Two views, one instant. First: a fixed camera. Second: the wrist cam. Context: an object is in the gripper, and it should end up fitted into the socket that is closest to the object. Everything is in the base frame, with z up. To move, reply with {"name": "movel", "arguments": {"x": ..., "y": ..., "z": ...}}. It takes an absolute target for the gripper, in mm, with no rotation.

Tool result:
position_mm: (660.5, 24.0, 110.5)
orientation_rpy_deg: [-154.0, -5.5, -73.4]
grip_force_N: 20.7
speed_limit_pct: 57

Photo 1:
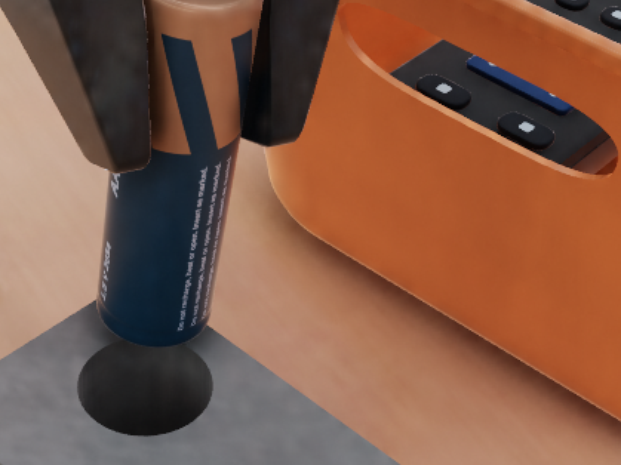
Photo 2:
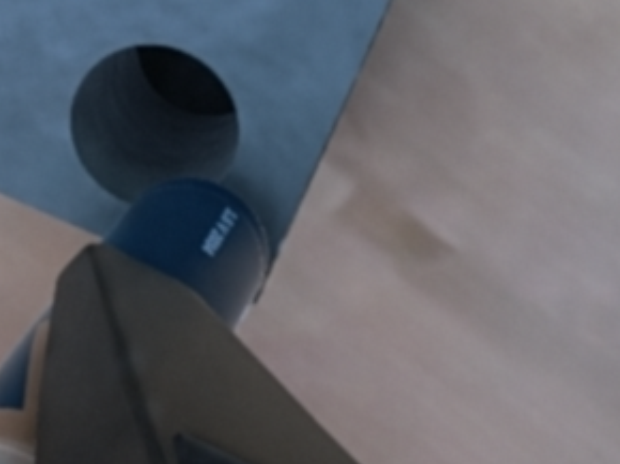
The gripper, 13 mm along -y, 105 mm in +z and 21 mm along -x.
{"name": "movel", "arguments": {"x": 639.5, "y": 11.0, "z": 215.5}}
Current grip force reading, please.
20.7 N
